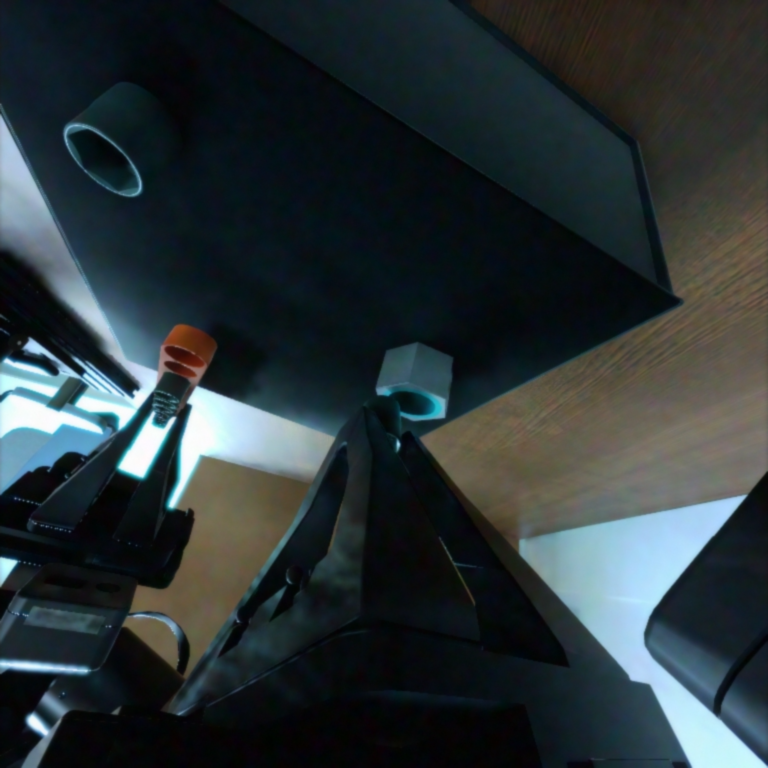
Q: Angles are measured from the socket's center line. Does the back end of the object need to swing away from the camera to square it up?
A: Yes

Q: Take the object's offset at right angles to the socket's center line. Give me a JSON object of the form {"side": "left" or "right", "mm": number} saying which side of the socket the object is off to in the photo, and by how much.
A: {"side": "left", "mm": 11}

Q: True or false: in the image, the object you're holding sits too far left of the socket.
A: True

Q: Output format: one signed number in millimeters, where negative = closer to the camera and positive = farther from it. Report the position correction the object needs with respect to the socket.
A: 3

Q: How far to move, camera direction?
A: 3 mm away from the camera.

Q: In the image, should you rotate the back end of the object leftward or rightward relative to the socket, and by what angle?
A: Leftward, 12°

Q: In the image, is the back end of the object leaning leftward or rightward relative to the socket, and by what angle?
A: Rightward, 12°

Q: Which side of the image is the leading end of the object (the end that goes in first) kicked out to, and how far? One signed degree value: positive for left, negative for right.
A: 12°
